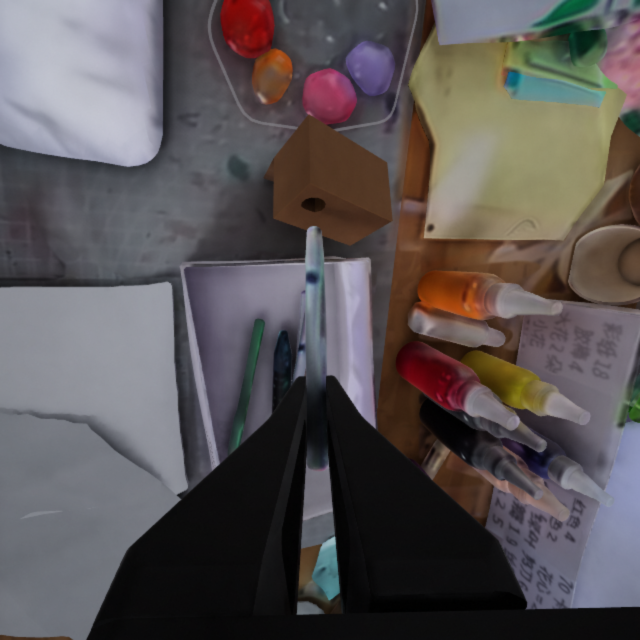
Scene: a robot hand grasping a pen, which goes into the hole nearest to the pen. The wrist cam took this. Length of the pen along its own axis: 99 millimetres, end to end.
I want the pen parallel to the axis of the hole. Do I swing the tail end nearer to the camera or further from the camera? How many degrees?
further, 4°
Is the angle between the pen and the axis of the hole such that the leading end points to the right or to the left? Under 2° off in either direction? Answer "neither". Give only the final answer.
neither
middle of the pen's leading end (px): (314, 228)
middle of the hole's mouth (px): (313, 205)
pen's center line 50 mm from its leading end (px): (316, 336)
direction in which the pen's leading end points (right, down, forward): [-0.02, -0.95, 0.31]
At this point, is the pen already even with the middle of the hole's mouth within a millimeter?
no
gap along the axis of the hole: 12.0 mm
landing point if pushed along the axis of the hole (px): (313, 204)
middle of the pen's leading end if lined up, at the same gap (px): (313, 228)
